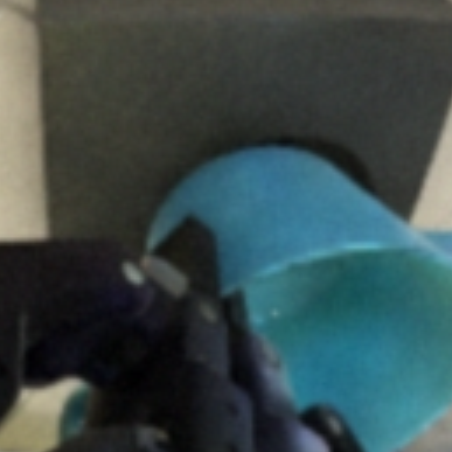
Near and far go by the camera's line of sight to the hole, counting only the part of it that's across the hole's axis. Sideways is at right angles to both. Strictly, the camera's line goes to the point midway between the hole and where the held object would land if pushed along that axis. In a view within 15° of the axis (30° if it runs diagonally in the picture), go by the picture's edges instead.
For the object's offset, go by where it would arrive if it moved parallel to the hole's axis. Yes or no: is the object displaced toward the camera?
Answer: Yes
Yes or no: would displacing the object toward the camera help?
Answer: No
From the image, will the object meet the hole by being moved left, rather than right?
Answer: No
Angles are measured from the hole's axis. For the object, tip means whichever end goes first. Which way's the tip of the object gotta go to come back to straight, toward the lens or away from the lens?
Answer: Toward
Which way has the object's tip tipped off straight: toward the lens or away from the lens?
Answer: Away from the lens, by 3°.
